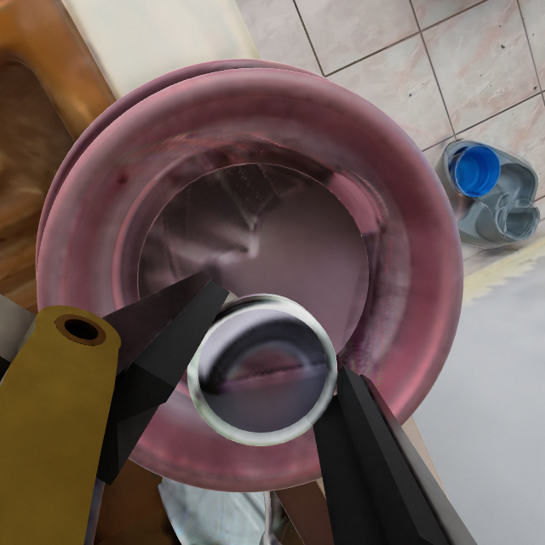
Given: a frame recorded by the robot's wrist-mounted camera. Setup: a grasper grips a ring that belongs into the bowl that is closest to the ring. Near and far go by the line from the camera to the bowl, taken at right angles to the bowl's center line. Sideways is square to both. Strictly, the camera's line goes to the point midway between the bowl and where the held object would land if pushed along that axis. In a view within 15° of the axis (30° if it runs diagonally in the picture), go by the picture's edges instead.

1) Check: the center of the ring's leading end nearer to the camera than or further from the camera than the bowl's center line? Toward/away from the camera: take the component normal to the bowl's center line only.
Further
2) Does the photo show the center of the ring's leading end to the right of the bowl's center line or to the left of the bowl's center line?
Left
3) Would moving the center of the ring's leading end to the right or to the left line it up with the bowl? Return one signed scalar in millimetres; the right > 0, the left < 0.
11.9
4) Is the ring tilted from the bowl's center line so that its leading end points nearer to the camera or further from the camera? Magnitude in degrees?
Further, 8°
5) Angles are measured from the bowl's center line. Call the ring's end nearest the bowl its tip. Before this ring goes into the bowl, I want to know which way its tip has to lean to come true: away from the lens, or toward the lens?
Toward the lens
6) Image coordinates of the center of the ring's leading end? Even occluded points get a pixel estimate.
(261, 358)
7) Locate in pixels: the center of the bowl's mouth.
(271, 299)
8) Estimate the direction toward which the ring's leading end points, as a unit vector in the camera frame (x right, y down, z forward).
[-0.07, -0.07, 1.00]
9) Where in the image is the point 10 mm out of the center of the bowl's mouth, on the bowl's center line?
(276, 306)
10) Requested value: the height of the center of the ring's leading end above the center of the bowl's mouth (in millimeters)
9.8 mm
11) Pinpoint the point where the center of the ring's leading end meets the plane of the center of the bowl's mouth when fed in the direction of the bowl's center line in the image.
(258, 348)
